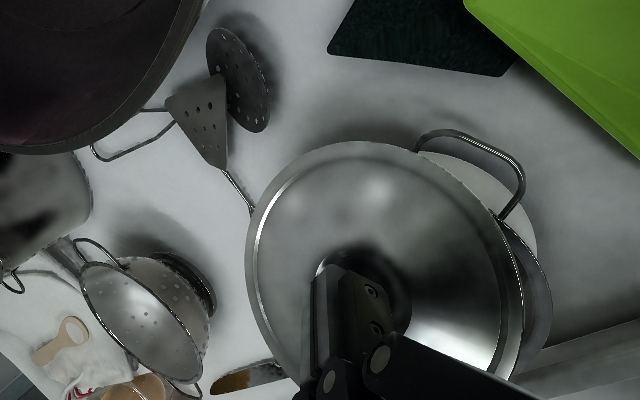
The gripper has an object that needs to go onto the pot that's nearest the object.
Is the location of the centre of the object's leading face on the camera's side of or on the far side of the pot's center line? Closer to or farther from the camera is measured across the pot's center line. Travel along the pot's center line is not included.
Camera's side
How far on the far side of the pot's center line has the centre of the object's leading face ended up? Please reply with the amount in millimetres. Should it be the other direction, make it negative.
-11
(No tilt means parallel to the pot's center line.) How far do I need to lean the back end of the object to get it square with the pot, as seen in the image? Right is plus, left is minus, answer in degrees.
12°
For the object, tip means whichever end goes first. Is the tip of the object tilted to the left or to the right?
The tip is tilted to the right.
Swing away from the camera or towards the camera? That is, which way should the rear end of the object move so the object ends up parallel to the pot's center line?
Away
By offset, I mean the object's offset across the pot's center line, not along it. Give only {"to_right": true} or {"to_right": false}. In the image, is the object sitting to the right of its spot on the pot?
{"to_right": false}
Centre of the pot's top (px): (402, 294)
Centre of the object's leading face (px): (362, 291)
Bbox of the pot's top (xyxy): [284, 176, 552, 387]
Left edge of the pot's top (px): (286, 237)
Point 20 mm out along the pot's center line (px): (386, 333)
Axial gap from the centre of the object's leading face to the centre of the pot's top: 18 mm
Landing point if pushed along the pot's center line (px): (379, 258)
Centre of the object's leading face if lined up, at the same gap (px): (388, 329)
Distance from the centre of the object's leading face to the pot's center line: 17 mm
